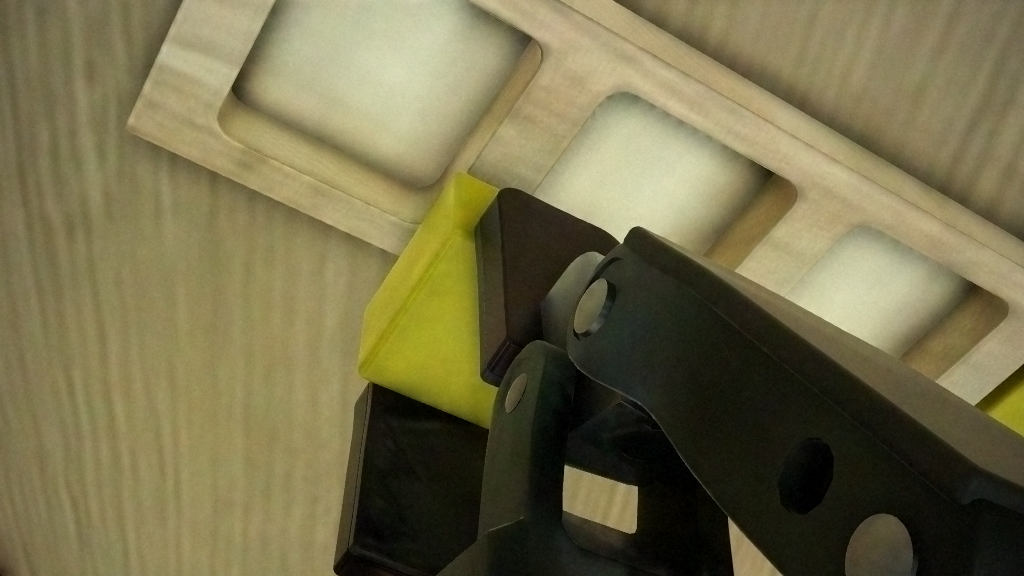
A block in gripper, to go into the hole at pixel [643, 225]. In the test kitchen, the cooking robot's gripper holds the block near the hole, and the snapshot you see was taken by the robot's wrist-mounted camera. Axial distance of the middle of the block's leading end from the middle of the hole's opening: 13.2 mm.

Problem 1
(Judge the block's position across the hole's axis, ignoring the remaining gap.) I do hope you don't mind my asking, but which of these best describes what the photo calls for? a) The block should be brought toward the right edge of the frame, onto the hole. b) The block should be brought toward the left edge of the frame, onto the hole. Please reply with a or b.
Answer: a
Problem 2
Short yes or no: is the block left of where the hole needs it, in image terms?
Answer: Yes
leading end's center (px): (493, 280)
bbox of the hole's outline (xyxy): [485, 83, 807, 345]
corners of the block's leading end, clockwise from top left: (457, 166), (628, 249), (524, 378), (363, 309)
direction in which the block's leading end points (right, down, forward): [-0.02, -0.61, 0.79]
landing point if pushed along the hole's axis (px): (492, 233)
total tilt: 0°
